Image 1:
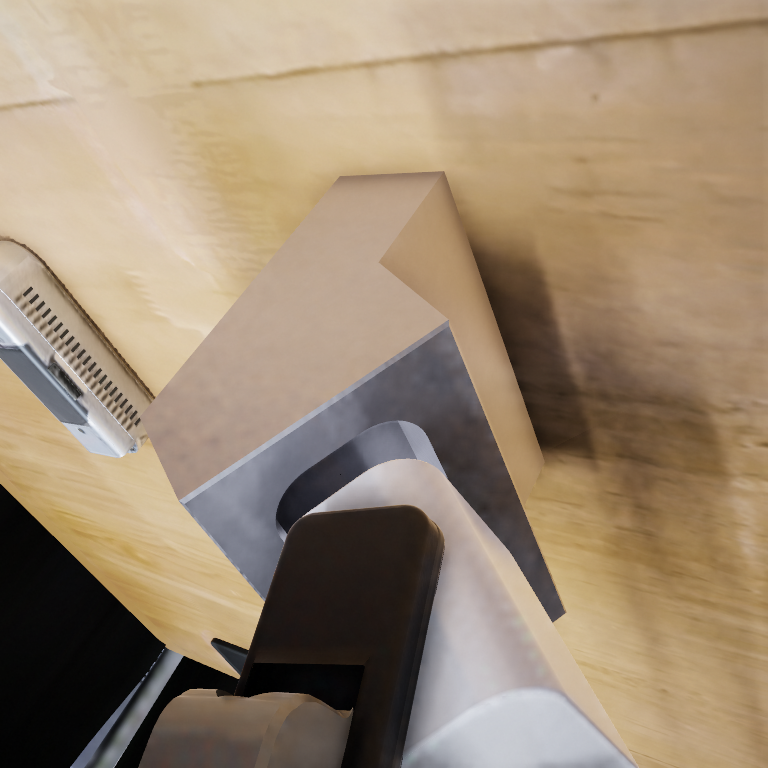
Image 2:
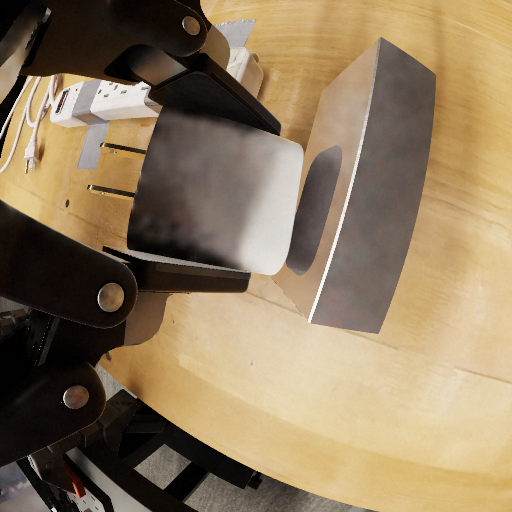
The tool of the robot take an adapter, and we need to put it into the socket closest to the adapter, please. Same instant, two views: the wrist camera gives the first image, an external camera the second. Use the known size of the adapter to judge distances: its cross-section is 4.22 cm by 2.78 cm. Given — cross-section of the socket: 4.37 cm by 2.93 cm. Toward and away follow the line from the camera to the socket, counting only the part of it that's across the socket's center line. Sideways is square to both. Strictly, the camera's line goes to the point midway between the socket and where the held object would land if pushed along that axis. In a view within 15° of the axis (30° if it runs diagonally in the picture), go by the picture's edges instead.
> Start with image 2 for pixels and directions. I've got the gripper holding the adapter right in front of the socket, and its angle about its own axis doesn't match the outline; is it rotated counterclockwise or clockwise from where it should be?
It's rotated 10° counterclockwise from where it should be.

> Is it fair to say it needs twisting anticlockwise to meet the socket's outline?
No

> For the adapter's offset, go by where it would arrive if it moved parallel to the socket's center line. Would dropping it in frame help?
No

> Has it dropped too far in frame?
Yes

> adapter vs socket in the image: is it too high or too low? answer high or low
low

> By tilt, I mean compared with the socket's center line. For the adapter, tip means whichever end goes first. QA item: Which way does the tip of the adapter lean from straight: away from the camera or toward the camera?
The tip leans 10° away from the camera.

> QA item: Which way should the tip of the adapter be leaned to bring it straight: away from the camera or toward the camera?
The tip should be leaned 10° toward the camera.

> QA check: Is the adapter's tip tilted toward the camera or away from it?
The tip is tilted 10° away from the camera.
